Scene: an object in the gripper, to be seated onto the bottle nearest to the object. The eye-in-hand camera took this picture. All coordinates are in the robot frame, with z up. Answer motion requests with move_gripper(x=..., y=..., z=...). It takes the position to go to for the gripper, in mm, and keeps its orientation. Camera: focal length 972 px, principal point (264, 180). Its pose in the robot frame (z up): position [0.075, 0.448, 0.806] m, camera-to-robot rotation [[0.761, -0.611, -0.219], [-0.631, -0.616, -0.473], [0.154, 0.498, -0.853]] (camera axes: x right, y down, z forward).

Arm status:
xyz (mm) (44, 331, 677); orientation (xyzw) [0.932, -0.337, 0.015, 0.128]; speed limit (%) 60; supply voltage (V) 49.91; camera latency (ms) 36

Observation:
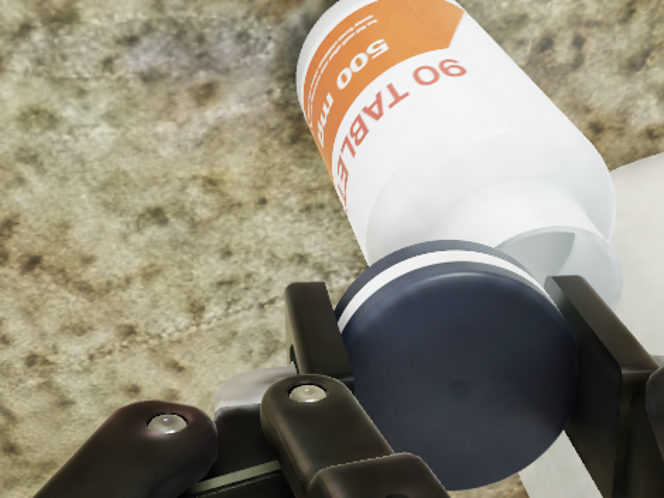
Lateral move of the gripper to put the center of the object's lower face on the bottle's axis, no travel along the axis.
move_gripper(x=61, y=321, z=677)

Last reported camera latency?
36 ms
